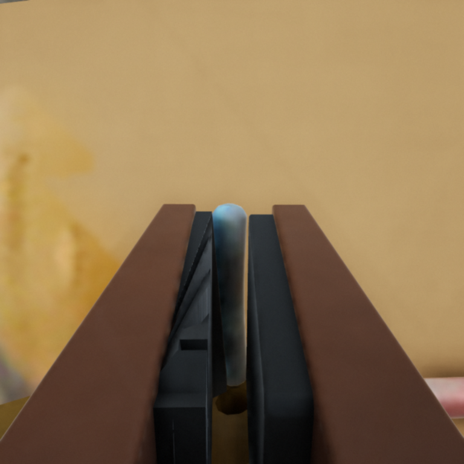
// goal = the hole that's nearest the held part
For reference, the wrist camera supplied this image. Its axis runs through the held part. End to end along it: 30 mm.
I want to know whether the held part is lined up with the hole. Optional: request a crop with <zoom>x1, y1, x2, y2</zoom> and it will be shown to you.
<zoom>100, 210, 350, 460</zoom>
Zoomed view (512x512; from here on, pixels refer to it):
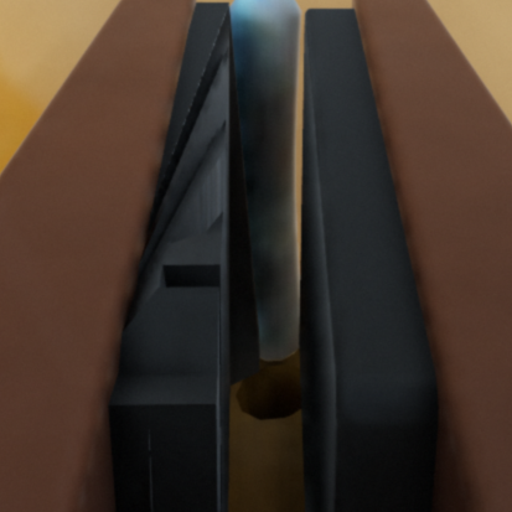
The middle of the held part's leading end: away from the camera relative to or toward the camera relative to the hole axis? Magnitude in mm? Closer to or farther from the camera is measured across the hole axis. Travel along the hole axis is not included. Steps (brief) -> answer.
Leading end at [273, 349], hole at [275, 391]
Gap along the axis ≈ 1.5 mm
Pushed straight in, it lands at [276, 364]
Its miss has a component of 26.3 px away from the camera
Scale that way ≈ 9.24 px/mm
Offset = 26.3 / 9.24 = 2.8 mm
=> 2.8 mm away
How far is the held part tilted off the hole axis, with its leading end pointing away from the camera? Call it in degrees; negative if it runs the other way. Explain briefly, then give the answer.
If it were straight, the held part would be seen about 49° from end-on
It's seen about 47° from end-on
Its rear end leans 49 - 47 = 2° toward the camera, so its leading end points away from the camera
=> +2
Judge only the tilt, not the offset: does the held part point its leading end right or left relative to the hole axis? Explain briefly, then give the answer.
Leading end at [273, 349]
20 mm back along its center line: [268, 127]
If it were straight, that would be at [237, 126]
The difference has a component of 30.0 px right
At about 14.46 px/mm, that's 30.0 / 14.46 = 2.1 mm
Its rear end leans asin(2.1 / 20) = 6° that way, so its leading end points left
=> Left
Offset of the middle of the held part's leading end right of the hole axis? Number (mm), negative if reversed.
+0.4
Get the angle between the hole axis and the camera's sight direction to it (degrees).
47
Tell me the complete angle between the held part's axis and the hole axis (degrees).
6
